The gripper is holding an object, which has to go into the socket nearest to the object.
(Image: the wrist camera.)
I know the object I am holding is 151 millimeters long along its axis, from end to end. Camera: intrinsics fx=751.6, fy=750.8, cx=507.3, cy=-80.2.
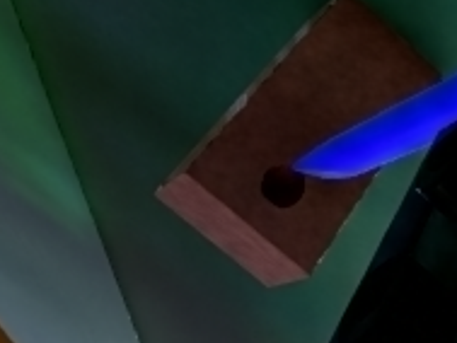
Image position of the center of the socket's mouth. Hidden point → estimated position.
[283, 184]
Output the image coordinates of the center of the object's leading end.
[309, 172]
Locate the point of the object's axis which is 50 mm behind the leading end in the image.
[435, 113]
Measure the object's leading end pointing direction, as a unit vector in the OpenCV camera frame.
[-0.59, 0.42, 0.69]
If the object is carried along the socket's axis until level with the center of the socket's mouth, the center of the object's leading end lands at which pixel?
[293, 180]
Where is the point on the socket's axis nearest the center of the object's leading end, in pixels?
[299, 177]
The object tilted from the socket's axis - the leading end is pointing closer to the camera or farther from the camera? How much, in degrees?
closer, 0.9°
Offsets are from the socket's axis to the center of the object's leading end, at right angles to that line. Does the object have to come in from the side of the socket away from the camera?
Yes
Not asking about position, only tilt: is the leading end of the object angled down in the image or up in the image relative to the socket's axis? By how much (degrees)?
up, 0.6°
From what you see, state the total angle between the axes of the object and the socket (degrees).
1.1°
